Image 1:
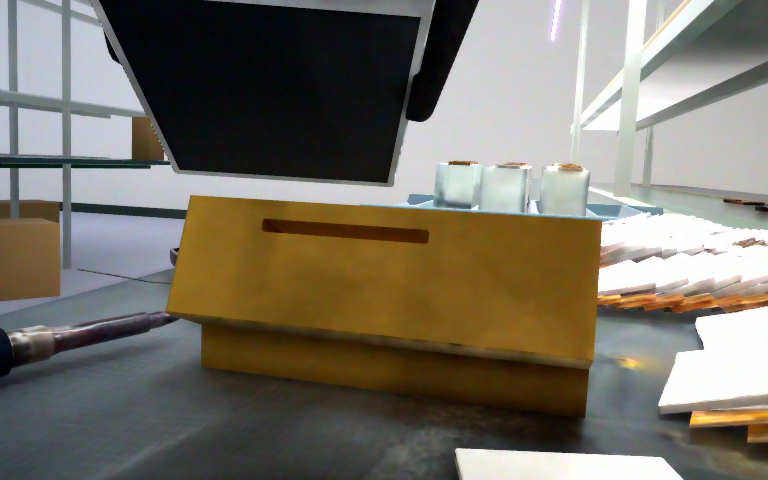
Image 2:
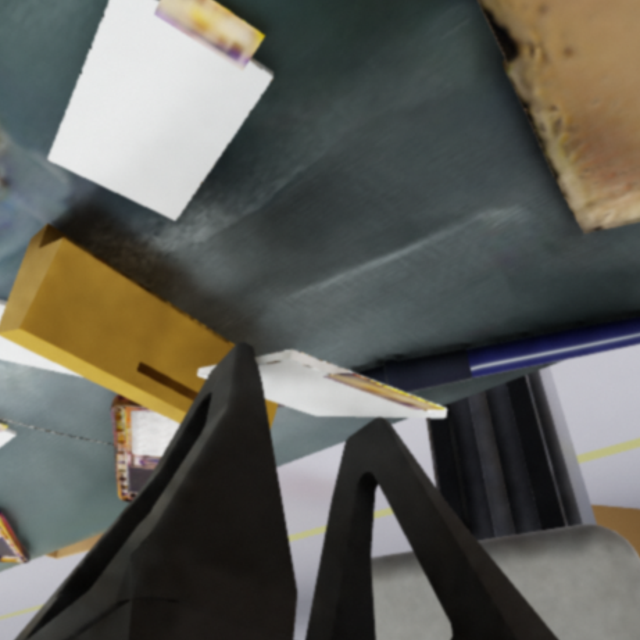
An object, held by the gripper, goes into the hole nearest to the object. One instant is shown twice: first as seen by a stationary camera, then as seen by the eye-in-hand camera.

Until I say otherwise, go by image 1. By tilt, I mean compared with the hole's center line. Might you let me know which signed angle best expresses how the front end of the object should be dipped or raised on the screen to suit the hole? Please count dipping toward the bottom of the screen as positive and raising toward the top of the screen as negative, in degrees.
-4°
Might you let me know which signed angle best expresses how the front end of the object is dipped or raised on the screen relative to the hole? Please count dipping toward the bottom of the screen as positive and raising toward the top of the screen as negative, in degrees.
+4°
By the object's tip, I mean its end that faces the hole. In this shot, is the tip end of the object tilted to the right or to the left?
It's tilted to the left.
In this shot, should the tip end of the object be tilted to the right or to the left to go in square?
It should be tilted to the right.
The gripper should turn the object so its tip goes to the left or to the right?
So the tip goes to the right.
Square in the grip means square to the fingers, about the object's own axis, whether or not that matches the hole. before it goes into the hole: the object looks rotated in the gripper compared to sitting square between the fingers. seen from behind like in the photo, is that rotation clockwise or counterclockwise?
counterclockwise
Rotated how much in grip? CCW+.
+8°
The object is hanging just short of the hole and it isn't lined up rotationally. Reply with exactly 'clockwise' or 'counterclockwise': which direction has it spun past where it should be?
counterclockwise
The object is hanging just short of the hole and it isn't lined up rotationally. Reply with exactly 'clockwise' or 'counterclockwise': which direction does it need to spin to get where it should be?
clockwise
